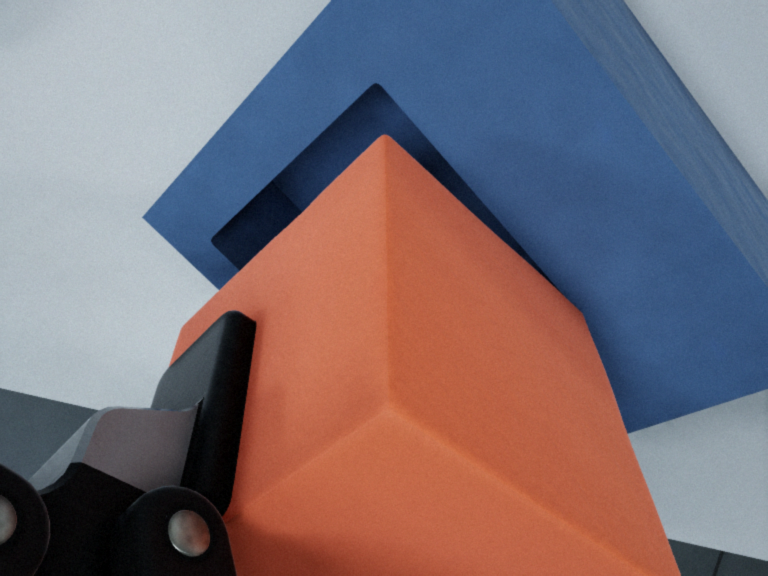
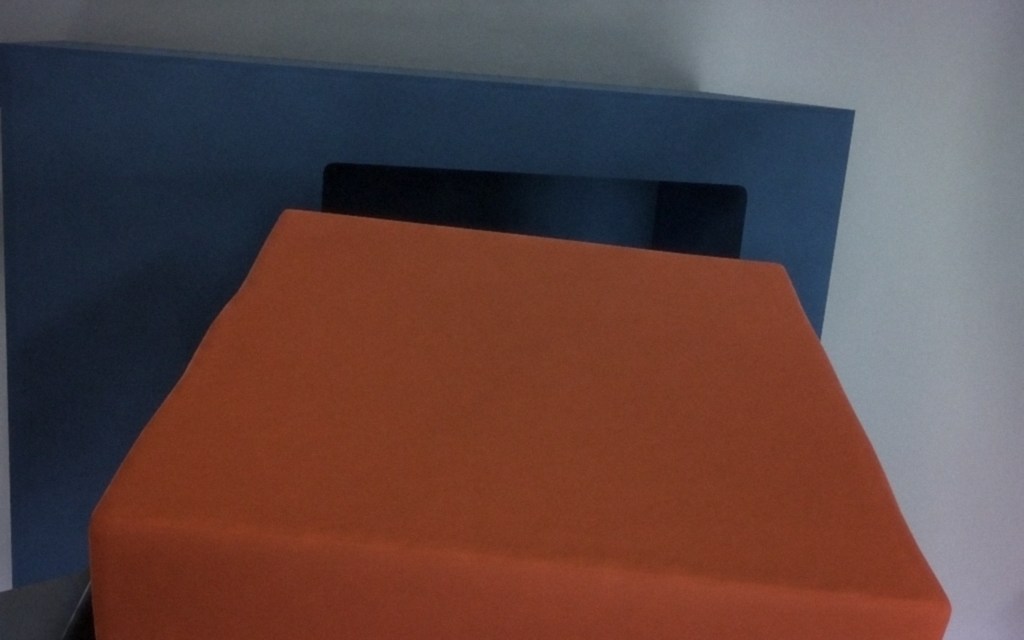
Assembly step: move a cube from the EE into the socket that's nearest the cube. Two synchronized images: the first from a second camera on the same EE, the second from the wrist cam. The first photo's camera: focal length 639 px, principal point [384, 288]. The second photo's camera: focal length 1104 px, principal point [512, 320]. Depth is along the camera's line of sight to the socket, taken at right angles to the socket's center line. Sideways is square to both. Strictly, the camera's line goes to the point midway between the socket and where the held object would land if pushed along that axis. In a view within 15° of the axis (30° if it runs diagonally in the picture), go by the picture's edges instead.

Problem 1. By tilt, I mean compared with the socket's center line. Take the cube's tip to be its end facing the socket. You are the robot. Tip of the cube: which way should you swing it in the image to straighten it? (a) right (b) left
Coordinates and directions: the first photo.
a
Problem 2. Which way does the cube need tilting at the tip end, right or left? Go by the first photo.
Right
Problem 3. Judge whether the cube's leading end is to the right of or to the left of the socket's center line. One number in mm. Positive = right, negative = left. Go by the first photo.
6.9
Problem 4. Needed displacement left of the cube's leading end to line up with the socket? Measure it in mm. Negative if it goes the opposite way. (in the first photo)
6.9
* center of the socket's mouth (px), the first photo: [374, 269]
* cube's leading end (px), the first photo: [382, 319]
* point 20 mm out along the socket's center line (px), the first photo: [342, 322]
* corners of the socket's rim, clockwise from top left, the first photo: [208, 240], [376, 80], [570, 303], [373, 399]
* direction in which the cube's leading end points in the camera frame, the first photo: [-0.02, -0.62, 0.79]
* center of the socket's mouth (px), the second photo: [527, 396]
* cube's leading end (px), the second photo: [507, 453]
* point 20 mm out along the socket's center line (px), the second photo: [568, 445]
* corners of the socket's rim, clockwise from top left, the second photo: [323, 161], [749, 185], [695, 590], [304, 609]
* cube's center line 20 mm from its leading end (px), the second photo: [501, 551]
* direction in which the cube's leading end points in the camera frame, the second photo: [0.03, -0.45, 0.89]
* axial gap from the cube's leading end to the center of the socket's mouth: 14.0 mm
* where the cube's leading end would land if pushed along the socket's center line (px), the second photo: [483, 418]
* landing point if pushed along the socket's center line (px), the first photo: [402, 282]
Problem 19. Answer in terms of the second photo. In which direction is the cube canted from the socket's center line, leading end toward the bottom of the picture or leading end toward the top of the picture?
up
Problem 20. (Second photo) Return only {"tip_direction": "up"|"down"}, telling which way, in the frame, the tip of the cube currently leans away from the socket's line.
{"tip_direction": "up"}
